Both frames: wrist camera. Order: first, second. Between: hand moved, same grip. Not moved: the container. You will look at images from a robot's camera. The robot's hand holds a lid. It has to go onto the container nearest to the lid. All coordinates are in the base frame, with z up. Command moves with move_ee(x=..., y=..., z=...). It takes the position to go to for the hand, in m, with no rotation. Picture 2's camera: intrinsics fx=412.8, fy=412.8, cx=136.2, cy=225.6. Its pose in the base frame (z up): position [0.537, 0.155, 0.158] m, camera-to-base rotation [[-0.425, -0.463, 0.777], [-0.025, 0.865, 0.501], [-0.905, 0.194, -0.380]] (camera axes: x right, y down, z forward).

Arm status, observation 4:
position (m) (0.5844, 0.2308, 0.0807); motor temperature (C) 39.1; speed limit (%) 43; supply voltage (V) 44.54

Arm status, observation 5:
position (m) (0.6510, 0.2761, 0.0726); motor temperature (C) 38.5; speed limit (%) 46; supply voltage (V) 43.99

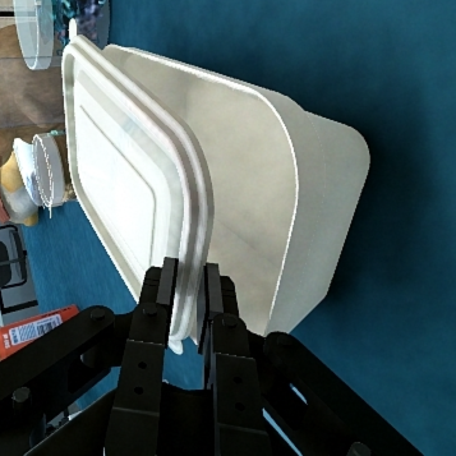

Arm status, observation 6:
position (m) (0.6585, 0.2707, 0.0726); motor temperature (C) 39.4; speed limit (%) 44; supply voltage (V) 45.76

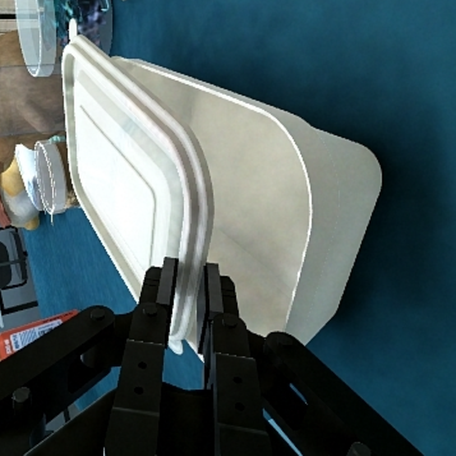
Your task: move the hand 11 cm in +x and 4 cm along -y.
move_ee(x=0.7685, y=0.2307, z=0.0726)
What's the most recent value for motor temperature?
39.4 C
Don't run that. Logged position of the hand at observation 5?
(0.6510, 0.2761, 0.0726)
